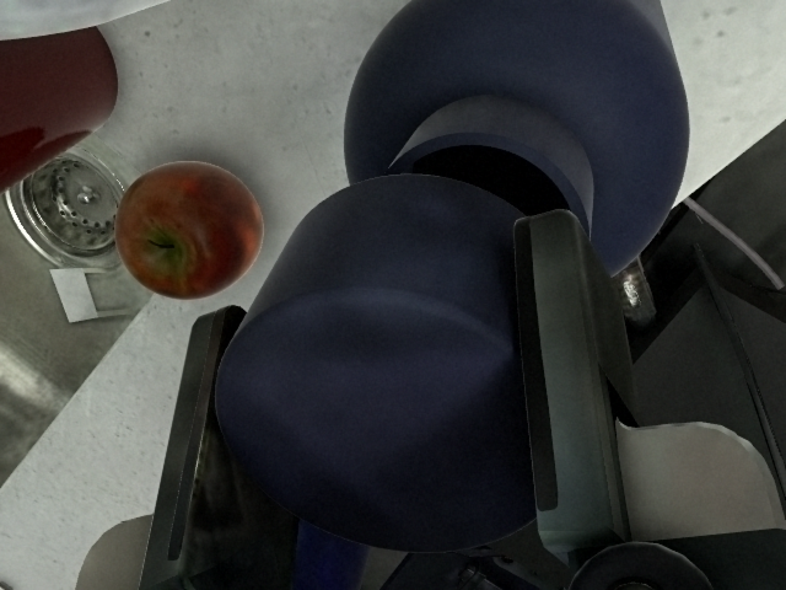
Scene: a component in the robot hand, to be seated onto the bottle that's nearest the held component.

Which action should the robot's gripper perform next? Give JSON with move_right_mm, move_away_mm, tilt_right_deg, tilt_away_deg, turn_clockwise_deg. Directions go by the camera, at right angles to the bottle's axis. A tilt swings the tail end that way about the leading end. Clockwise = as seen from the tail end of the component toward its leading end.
{"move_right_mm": 3.7, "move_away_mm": -3.0, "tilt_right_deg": -5, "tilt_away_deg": -4, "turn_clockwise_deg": 0}
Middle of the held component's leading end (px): [422, 303]
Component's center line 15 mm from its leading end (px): [404, 372]
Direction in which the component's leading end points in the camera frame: [0.19, -0.58, 0.80]
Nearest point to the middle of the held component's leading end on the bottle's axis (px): [453, 297]
